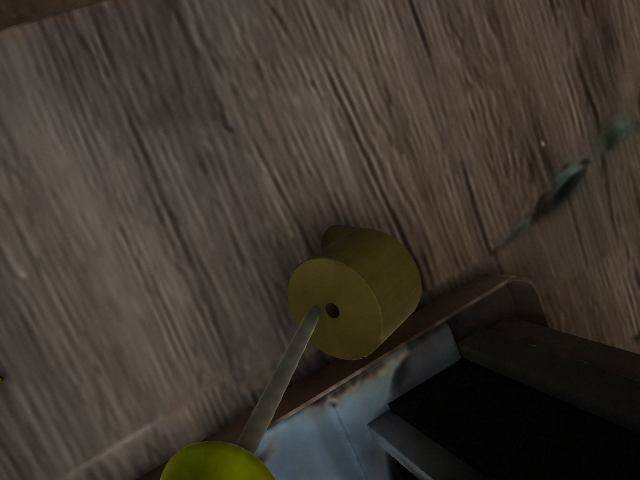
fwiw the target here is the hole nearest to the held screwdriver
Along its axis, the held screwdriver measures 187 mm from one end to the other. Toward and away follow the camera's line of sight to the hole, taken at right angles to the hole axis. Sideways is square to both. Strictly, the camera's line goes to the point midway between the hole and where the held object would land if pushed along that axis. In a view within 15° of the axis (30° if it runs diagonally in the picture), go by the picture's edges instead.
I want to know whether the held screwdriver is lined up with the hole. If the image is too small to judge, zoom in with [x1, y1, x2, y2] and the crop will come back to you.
[260, 220, 390, 350]
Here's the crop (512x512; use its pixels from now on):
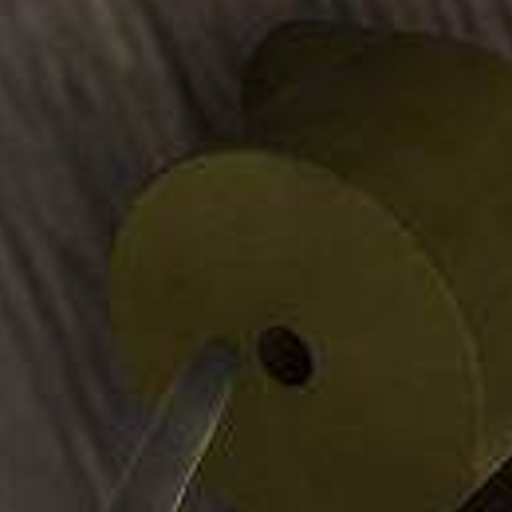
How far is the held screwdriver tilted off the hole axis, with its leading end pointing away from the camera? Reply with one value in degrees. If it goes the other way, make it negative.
+24.1
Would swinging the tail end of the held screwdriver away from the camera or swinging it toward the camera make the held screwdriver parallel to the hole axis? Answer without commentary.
Away
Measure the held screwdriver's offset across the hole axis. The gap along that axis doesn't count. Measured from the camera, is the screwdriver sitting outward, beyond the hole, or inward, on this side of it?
Outward
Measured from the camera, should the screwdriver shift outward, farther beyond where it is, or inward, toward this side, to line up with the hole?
Inward
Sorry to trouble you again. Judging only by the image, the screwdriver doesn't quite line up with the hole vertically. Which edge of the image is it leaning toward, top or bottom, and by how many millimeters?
Top, 4.4 mm
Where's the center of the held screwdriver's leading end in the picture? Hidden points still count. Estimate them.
(224, 342)
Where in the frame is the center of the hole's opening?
(284, 356)
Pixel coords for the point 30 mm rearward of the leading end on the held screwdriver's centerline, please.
(154, 482)
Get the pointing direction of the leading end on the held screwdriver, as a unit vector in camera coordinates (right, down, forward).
[0.18, -0.26, 0.95]
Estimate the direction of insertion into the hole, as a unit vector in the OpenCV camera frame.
[0.57, -0.36, 0.74]
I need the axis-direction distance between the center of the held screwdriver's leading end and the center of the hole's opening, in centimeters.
0.34 cm
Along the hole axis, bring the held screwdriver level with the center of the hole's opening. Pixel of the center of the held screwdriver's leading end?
(246, 325)
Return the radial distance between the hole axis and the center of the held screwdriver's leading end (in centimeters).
0.47 cm
